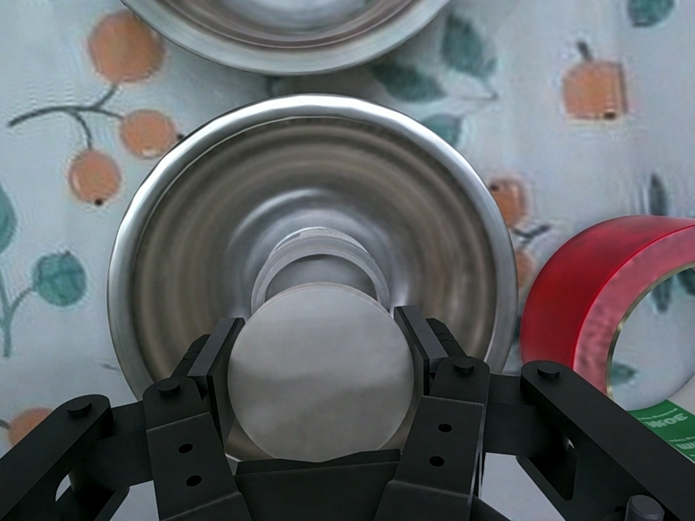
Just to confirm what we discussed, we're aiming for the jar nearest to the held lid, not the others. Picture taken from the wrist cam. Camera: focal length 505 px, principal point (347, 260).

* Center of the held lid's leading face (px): (321, 367)
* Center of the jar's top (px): (321, 314)
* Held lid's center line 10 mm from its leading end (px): (321, 376)

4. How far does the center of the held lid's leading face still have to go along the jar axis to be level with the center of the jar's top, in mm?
Can't tell exactly from nearly end-on: about 0 to 17 mm. A side view would settle it.
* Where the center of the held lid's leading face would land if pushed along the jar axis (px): (321, 351)
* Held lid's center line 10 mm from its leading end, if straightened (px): (322, 380)

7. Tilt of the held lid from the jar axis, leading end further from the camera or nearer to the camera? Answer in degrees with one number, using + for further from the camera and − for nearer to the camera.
5

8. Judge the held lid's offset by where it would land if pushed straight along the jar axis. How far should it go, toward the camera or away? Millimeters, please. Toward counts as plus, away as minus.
+12 mm

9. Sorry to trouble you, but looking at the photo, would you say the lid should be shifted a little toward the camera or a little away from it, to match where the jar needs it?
toward
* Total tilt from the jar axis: 6°
